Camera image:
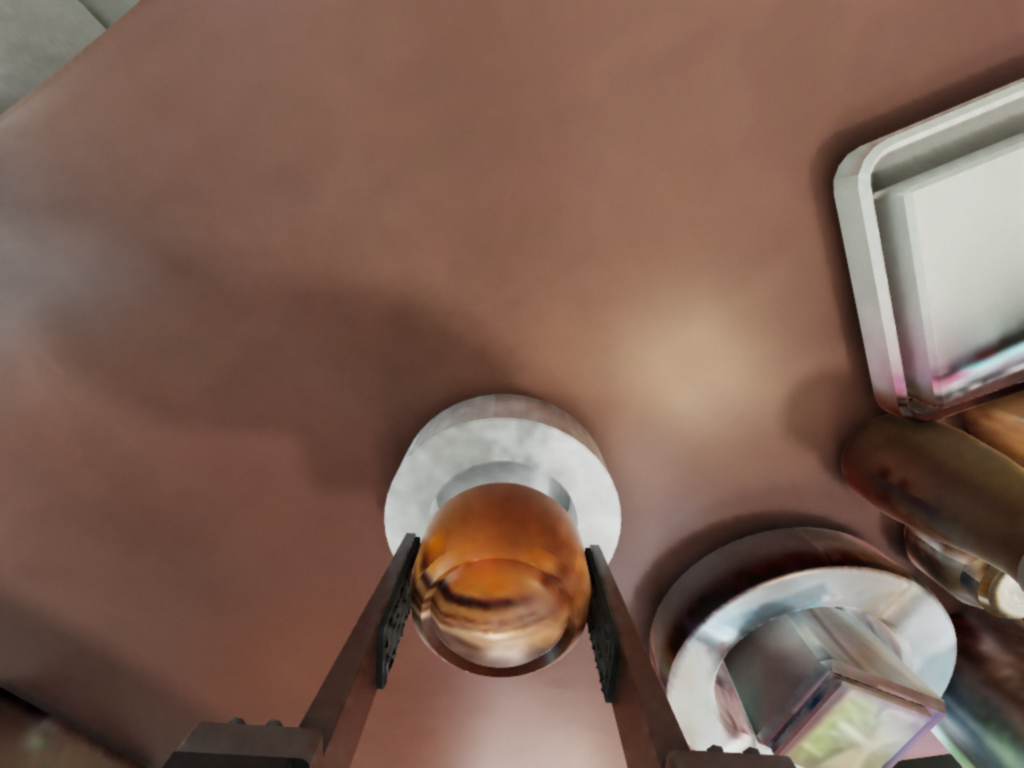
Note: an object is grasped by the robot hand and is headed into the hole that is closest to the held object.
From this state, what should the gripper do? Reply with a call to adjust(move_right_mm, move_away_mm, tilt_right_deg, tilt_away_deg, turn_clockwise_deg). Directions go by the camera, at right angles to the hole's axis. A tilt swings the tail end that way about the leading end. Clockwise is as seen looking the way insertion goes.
adjust(-0.1, 6.3, 1, -1, 0)
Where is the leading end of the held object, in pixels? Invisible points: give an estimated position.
[502, 544]
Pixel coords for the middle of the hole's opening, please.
[502, 527]
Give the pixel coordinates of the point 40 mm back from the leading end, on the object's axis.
[498, 623]
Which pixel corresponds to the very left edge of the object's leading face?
[429, 542]
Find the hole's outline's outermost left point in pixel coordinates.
[427, 526]
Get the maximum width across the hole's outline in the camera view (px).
150 px
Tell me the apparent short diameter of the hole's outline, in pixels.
126 px
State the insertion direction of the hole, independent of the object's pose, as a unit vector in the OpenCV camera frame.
[0.00, -0.31, 0.95]
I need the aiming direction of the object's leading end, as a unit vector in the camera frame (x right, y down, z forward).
[0.01, -0.32, 0.95]
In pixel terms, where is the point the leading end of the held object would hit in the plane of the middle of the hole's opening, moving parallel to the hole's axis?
[503, 516]
